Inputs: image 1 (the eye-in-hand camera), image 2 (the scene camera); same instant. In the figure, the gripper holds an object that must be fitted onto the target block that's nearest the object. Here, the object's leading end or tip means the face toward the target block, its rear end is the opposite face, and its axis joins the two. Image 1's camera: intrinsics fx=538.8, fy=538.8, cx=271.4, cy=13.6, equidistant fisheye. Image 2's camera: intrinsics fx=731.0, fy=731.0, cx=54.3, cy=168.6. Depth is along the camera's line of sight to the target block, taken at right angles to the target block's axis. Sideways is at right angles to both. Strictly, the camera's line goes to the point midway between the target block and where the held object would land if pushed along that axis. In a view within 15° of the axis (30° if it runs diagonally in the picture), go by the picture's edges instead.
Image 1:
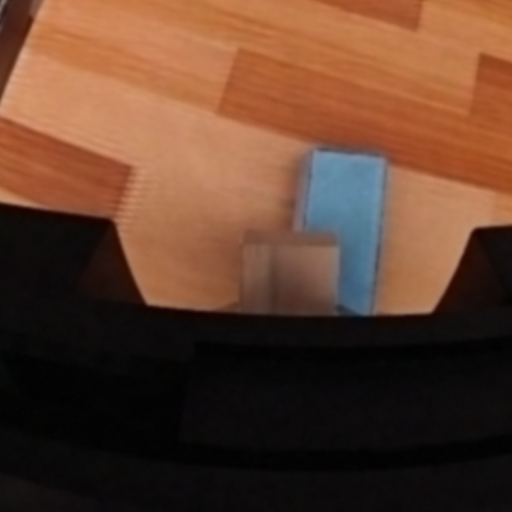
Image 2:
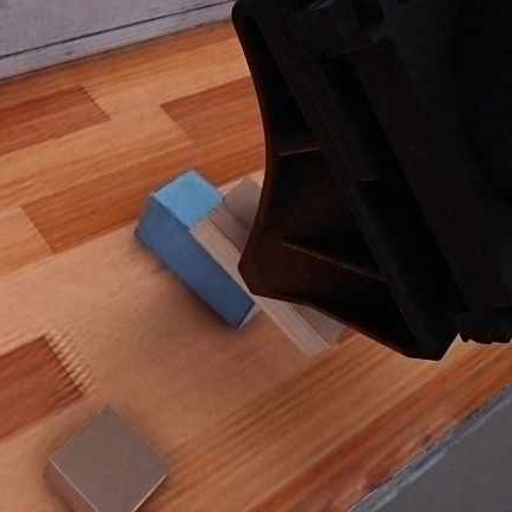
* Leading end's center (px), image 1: (287, 318)
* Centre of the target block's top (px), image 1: (343, 235)
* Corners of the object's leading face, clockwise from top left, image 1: (244, 228), (336, 231), (326, 396), (241, 393)
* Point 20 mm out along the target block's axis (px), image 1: (357, 237)
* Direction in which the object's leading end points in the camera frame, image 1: [0.05, 0.11, 0.99]
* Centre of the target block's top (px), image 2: (224, 224)
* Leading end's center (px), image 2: (266, 270)
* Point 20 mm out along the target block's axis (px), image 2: (241, 192)
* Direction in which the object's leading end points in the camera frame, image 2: [-0.26, 0.44, 0.86]
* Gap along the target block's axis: 15.0 mm
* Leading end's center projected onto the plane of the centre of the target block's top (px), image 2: (252, 293)
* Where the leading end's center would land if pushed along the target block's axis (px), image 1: (281, 310)
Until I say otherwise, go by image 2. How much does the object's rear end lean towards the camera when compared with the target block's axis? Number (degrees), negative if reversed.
10
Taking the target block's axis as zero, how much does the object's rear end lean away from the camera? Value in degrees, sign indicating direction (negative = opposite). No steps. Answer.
-10
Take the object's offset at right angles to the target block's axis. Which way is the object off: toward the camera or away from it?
Toward the camera, 24.8 mm.
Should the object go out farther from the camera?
Yes
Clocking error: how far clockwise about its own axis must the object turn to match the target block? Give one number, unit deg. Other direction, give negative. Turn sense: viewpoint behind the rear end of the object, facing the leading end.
6
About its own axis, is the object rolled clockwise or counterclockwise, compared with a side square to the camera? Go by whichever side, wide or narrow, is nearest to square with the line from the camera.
Counterclockwise
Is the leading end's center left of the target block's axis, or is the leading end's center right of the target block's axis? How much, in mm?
Right, 22.2 mm
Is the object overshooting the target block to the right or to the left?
right
